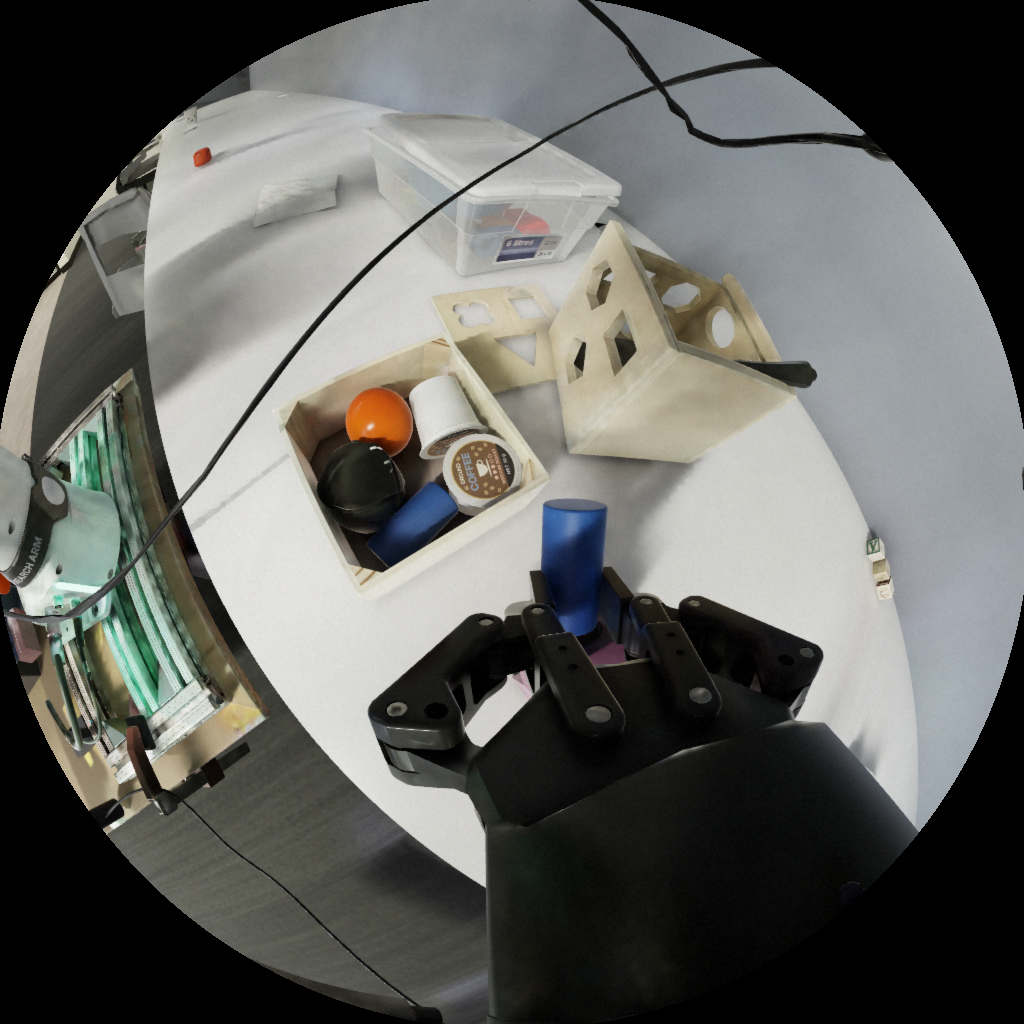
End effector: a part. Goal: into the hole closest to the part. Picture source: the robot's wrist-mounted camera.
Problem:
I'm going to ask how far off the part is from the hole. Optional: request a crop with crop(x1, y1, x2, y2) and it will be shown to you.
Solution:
crop(460, 450, 690, 680)
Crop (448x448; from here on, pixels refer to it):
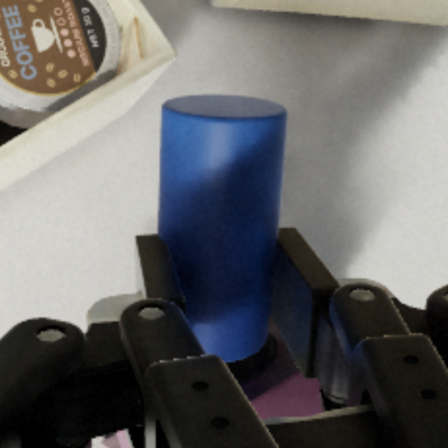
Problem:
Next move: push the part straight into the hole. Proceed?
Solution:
Not yet. Swing the part's tail end 15° left, pivoting on its leading end. Shift the part 0.002 m farther from the camera. Then guide it straight in.
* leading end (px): [210, 334]
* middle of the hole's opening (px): [216, 356]
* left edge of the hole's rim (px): [160, 369]
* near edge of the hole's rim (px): [223, 387]
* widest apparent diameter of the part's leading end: 114 px
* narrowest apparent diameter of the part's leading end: 57 px
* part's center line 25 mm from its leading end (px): [217, 246]
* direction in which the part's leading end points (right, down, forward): [-0.01, 0.98, 0.22]
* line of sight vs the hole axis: 58°
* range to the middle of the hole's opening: 18.8 cm
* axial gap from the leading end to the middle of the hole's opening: 0.008 m
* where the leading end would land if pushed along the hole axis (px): [216, 360]
